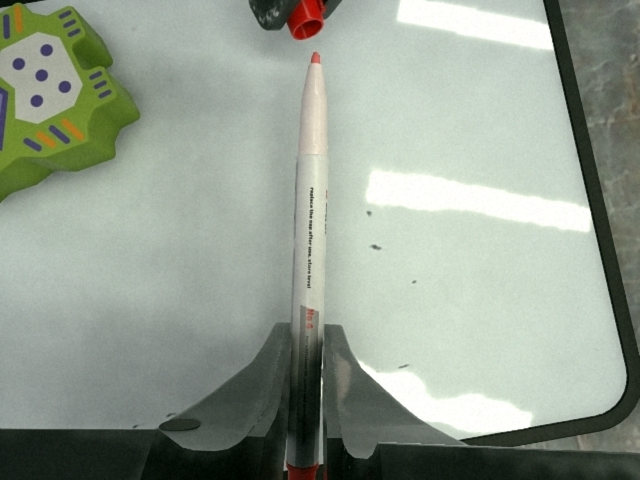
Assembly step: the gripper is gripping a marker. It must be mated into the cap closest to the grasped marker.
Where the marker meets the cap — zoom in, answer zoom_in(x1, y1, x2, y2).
zoom_in(230, 0, 420, 190)
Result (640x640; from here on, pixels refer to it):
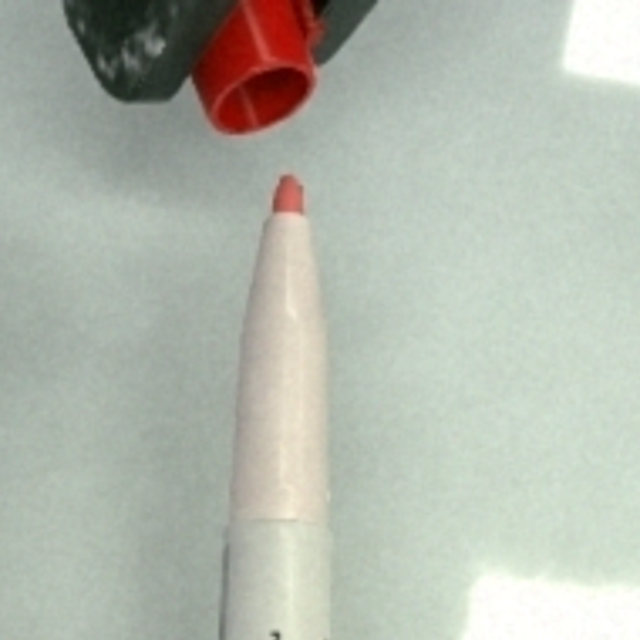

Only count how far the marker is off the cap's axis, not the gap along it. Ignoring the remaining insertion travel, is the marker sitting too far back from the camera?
Yes.

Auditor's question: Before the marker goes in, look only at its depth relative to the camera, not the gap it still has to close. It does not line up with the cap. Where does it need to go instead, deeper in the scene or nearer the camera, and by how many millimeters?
Nearer the camera, 3.9 mm

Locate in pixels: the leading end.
(289,175)

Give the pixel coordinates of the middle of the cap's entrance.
(263,99)

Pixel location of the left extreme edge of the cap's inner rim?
(217,120)

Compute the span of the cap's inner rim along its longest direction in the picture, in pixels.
99

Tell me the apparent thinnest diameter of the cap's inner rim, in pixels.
50

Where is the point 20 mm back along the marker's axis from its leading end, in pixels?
(282,392)

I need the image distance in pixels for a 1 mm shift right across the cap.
11.3

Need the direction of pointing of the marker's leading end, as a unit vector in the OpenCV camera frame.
[0.03, -1.00, 0.01]

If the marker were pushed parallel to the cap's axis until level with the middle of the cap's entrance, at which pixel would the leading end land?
(268,120)

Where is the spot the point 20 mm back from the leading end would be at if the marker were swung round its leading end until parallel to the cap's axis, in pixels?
(366,374)

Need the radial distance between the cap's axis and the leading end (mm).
3.9
